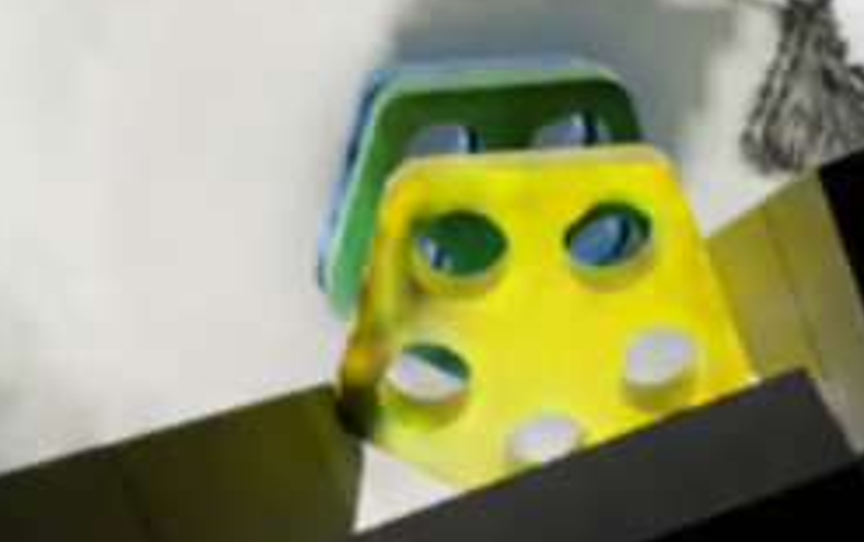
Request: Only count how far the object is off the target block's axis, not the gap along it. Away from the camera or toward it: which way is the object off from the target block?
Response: away

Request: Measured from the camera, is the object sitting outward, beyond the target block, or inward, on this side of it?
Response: Outward

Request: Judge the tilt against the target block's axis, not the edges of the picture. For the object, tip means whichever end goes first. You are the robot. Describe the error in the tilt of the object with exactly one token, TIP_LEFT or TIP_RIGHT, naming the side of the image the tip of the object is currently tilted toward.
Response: TIP_RIGHT

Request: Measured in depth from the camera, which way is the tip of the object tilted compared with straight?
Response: Away from the camera
